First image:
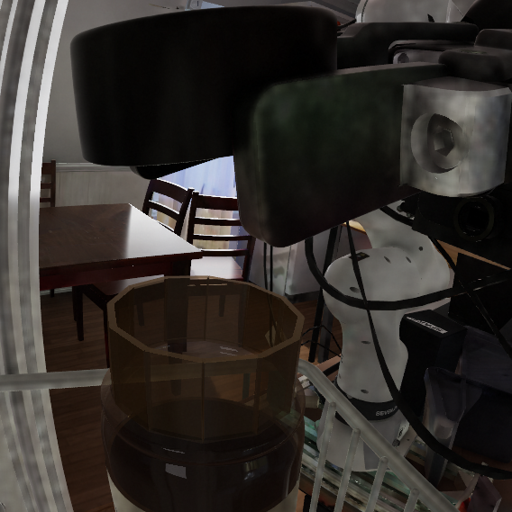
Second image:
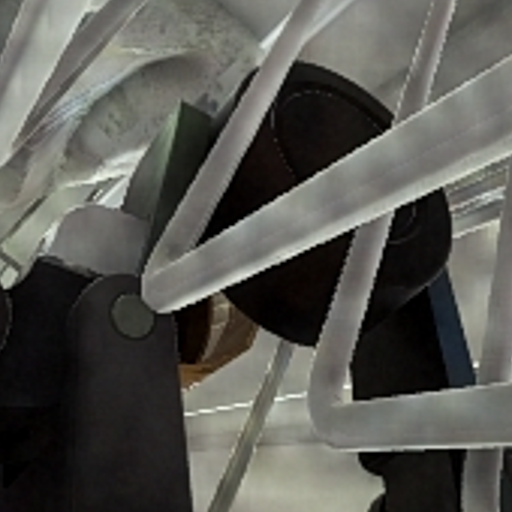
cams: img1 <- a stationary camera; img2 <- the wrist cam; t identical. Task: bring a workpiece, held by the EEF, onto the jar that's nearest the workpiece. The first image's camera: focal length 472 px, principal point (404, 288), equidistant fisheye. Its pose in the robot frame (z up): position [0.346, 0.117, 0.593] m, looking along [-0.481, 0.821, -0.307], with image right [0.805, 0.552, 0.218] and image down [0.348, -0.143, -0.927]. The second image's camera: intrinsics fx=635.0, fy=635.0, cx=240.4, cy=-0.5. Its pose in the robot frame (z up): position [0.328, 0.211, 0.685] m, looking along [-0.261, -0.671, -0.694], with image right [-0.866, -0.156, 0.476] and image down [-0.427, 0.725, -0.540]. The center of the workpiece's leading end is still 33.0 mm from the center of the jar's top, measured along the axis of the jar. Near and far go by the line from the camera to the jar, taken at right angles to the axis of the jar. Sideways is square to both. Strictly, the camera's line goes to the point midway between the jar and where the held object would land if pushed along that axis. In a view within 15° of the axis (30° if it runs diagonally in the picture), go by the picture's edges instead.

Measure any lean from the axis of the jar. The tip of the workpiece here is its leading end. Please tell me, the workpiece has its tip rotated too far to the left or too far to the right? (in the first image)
Too far to the right.
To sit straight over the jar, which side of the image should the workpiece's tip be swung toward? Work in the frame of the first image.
Left
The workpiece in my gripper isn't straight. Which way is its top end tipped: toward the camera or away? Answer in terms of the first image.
Toward the camera.
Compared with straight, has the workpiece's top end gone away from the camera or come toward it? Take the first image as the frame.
Toward
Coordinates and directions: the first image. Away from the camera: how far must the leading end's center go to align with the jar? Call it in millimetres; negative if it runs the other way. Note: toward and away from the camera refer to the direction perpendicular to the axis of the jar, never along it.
-1.4
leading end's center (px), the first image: (208, 129)
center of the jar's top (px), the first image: (206, 310)
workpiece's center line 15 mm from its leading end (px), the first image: (203, 43)
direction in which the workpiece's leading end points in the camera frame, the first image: [-0.04, 0.86, 0.51]
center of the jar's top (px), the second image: (192, 270)
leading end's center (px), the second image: (286, 219)
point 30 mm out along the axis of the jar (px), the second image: (262, 230)
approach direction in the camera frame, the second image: [-0.48, 0.54, 0.69]
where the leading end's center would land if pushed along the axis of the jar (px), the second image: (206, 265)
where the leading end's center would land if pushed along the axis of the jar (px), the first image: (189, 306)
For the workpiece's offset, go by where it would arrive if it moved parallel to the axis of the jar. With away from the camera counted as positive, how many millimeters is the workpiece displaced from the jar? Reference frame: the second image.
3.5 mm
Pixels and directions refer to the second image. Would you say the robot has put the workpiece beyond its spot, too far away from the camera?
Yes
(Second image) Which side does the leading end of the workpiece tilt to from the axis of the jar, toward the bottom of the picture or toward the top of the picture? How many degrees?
down, 11°
